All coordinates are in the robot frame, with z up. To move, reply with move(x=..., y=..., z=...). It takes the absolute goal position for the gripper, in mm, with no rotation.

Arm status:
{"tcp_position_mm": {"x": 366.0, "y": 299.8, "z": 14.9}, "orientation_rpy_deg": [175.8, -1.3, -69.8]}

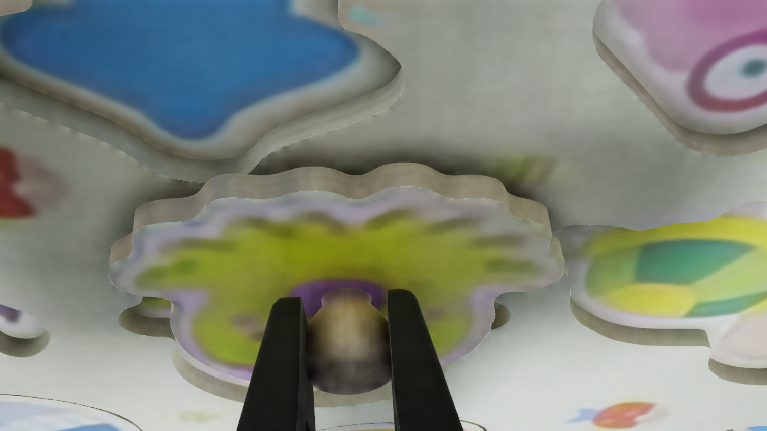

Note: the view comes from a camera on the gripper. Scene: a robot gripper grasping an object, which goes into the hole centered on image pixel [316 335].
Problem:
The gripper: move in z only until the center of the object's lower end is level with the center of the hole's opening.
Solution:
move(x=366.0, y=299.8, z=12.0)

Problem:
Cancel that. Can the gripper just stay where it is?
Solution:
move(x=366.0, y=299.8, z=14.9)
